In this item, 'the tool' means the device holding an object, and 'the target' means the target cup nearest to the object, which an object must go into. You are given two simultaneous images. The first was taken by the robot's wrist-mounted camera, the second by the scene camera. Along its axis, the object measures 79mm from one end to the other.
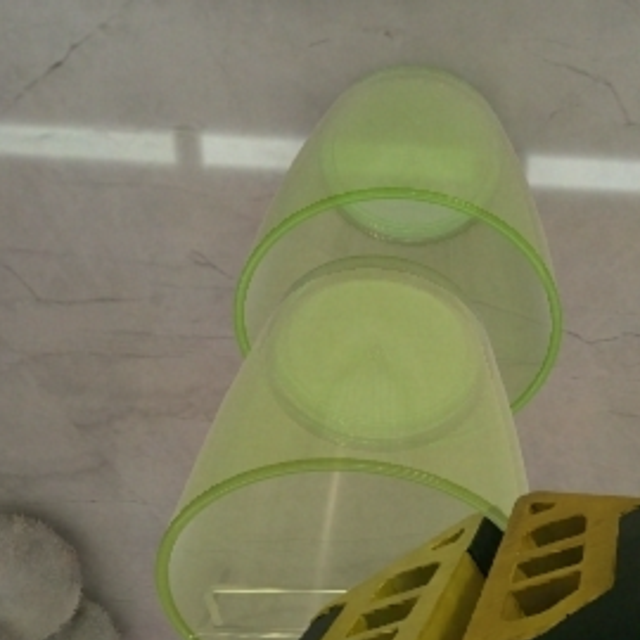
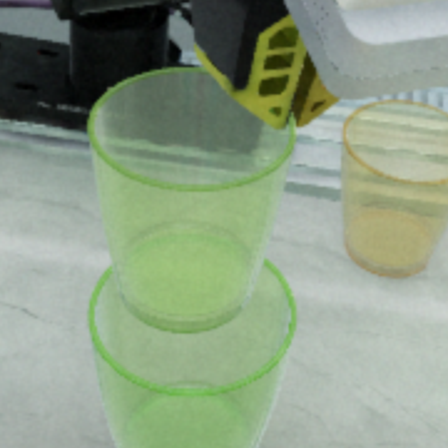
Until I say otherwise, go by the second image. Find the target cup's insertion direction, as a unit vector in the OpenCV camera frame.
[-0.09, 0.83, 0.55]
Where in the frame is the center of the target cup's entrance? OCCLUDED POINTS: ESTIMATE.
(193, 306)
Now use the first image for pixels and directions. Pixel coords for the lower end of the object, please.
(378, 345)
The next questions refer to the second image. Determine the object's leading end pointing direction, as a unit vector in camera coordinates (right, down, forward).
[-0.09, 0.84, 0.53]
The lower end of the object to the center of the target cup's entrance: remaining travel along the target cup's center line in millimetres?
8.7 mm
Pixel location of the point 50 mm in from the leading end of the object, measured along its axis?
(190, 186)
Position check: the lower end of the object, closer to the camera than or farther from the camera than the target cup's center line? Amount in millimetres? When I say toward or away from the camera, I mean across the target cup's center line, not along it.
farther, 4.1 mm
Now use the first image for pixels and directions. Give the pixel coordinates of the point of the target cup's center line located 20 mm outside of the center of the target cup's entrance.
(392, 387)
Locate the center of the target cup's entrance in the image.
(396, 334)
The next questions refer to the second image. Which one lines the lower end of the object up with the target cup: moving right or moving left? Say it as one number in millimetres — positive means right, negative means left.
3.6
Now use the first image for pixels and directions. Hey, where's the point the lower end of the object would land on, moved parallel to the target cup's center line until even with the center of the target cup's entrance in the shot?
(380, 323)
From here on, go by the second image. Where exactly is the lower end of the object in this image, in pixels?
(185, 283)
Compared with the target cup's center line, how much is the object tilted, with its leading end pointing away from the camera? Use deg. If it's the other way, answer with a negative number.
-2
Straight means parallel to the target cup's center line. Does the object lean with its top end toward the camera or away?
away
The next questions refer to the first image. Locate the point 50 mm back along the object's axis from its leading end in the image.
(362, 491)
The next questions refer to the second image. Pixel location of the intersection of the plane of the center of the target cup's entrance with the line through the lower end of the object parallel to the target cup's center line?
(185, 298)
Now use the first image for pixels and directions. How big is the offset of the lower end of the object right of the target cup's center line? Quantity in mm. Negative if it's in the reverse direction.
-4.4
